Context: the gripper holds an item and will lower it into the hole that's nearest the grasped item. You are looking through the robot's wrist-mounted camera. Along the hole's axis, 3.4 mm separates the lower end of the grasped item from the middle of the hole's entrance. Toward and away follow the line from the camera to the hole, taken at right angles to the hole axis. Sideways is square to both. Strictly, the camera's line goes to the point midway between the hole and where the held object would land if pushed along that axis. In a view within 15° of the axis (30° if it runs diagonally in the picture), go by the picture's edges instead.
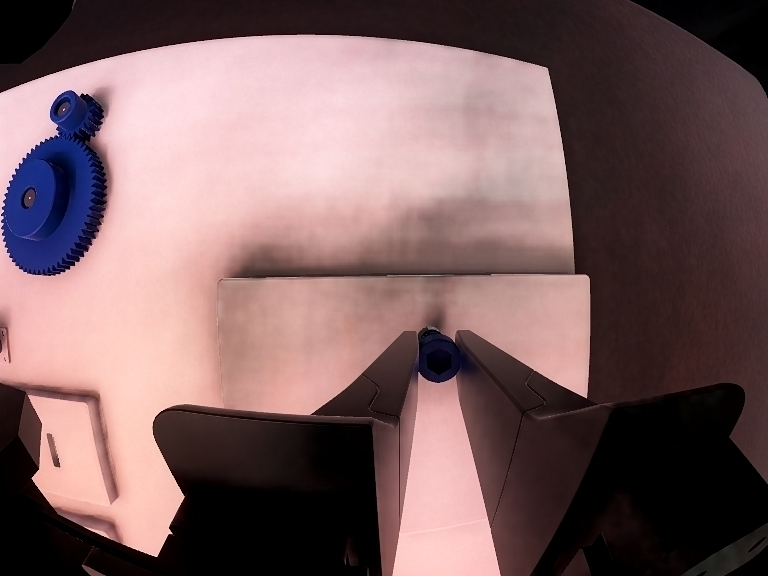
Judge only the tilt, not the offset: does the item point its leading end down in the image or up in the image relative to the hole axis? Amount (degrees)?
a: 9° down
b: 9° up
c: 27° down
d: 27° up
b

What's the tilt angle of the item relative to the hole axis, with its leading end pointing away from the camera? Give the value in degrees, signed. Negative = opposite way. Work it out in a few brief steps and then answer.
Leading end at (431, 340)
20 mm back along its center line: (436, 354)
If it were straight, that would be at (451, 348)
The difference has a component of 11.1 px toward the camera
At about 3.12 px/mm, that's 11.1 / 3.12 = 3.6 mm
Its back end leans asin(3.6 / 20) = 10° that way, so its leading end points away from the camera
Answer: 10
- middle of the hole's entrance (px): (429, 339)
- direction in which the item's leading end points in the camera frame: [0.06, -0.06, 1.00]
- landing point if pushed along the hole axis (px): (428, 339)
